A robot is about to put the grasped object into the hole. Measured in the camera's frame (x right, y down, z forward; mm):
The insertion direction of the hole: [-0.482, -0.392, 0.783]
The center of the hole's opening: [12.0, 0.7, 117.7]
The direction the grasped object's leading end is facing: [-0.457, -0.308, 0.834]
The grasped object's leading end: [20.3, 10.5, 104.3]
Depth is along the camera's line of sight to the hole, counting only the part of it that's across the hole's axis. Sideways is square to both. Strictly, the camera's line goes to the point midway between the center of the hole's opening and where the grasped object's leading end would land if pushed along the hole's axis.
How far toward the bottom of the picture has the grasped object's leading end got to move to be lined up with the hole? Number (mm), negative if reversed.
-2.5

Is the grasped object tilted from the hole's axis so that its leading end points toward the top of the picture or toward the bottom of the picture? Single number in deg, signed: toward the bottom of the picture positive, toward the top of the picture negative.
3

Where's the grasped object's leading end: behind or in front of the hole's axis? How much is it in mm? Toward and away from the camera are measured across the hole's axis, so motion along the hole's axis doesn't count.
Behind, 1.4 mm

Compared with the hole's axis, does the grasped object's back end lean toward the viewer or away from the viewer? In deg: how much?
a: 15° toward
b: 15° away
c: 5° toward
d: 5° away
c
